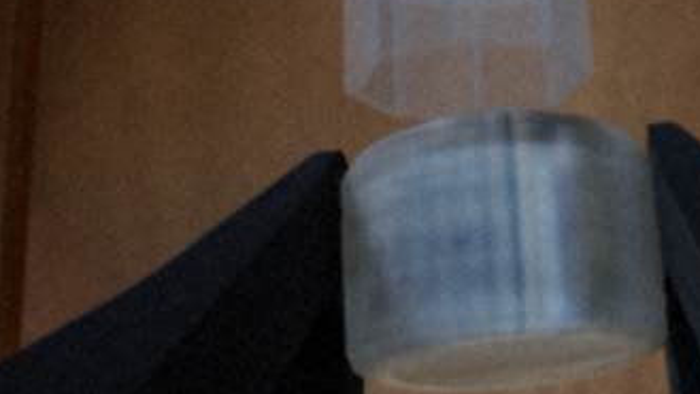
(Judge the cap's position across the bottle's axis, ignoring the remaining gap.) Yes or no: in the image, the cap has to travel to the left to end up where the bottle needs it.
Yes

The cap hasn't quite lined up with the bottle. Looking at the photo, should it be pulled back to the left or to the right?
It should be pulled back to the left.

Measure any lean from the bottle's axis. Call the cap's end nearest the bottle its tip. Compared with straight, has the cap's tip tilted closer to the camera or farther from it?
Farther from the camera.
